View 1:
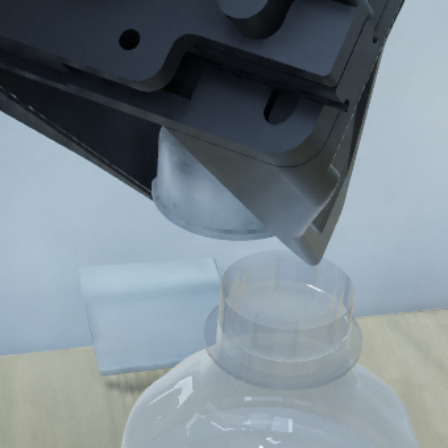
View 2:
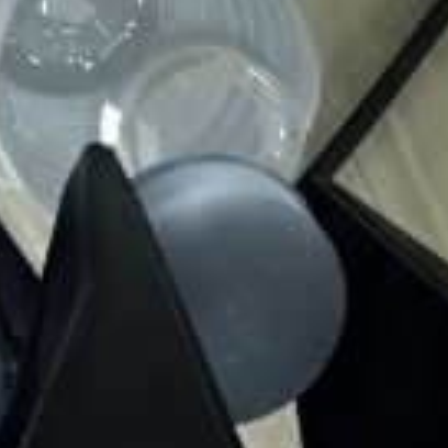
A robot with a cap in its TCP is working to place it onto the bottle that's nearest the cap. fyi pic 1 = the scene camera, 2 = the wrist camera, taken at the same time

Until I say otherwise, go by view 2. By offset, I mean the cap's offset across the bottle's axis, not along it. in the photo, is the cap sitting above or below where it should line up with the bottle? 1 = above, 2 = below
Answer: 2
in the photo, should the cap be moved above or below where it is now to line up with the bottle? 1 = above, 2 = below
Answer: 1
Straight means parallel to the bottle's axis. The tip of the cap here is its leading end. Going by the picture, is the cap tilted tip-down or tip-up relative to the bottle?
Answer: tip-up
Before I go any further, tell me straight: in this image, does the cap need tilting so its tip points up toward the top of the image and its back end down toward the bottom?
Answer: No
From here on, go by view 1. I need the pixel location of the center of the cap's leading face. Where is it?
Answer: x=235, y=192
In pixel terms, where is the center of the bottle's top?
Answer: x=288, y=286
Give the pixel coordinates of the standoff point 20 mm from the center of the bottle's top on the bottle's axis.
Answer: x=296, y=196
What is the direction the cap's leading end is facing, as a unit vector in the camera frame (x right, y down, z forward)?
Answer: [-0.09, 0.82, 0.57]
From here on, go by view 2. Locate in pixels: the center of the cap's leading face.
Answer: x=200, y=268
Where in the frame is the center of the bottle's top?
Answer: x=221, y=148
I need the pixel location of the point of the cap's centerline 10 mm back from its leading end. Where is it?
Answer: x=224, y=308
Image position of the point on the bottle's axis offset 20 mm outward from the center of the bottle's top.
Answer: x=268, y=193
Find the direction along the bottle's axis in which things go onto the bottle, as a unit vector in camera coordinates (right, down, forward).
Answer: [-0.18, -0.16, 0.97]
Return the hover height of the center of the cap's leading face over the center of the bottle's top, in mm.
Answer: 23
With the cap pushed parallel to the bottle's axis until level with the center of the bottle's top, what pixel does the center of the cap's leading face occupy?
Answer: x=158, y=204
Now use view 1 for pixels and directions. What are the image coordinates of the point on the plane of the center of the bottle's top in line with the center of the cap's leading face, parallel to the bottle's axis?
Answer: x=229, y=298
